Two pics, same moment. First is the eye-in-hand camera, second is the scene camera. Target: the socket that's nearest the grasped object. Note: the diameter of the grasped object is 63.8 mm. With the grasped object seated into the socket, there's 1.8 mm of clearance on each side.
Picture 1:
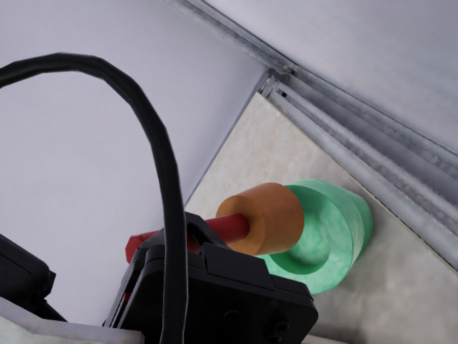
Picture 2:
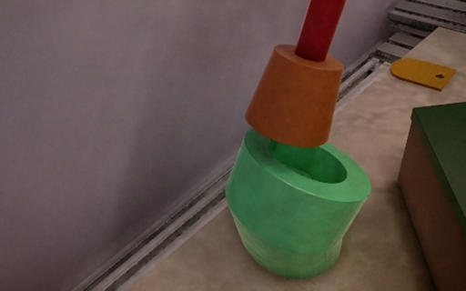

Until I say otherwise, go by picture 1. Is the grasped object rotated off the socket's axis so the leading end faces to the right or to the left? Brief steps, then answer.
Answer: Leading end at (271, 217)
50 mm back along its center line: (240, 225)
If it were straight, that would be at (244, 231)
The difference has a component of 4.7 px to the left
At about 1.13 px/mm, that's 4.7 / 1.13 = 4.2 mm
Its rear end leans asin(4.2 / 50) = 5° that way, so its leading end points to the right
Answer: right
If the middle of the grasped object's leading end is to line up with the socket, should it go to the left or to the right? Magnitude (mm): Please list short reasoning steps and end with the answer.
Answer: Leading end at (271, 217), socket at (295, 240)
Gap along the axis ≈ 24.9 mm
Pushed straight in, it lands at (282, 211)
Its miss has a component of 13.9 px to the left
Scale that way ≈ 0.99 px/mm
Offset = 13.9 / 0.99 = 14.0 mm
Answer: 14.0 mm right
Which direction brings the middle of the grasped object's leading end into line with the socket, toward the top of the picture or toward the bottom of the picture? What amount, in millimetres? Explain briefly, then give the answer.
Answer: Leading end at (271, 217), socket at (295, 240)
Gap along the axis ≈ 24.9 mm
Pushed straight in, it lands at (282, 211)
Its miss has a component of 26.3 px toward the top of the picture
Scale that way ≈ 1.01 px/mm
Offset = 26.3 / 1.01 = 26.0 mm
Answer: 26.0 mm down
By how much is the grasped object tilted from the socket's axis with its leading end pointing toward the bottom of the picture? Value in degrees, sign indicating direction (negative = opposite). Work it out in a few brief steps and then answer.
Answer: Leading end at (271, 217)
50 mm back along its center line: (240, 225)
If it were straight, that would be at (244, 231)
The difference has a component of 5.0 px toward the top of the picture
At about 1.24 px/mm, that's 5.0 / 1.24 = 4.0 mm
Its rear end leans asin(4.0 / 50) = 5° that way, so its leading end points toward the bottom of the picture
Answer: 5
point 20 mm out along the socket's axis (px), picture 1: (287, 246)
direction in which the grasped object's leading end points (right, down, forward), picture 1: [0.59, -0.02, 0.80]
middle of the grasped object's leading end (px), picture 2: (286, 123)
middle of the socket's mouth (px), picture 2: (307, 157)
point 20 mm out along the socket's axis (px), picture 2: (317, 136)
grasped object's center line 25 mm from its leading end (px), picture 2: (296, 93)
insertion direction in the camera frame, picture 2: [-0.31, 0.84, 0.44]
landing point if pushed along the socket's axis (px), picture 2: (274, 151)
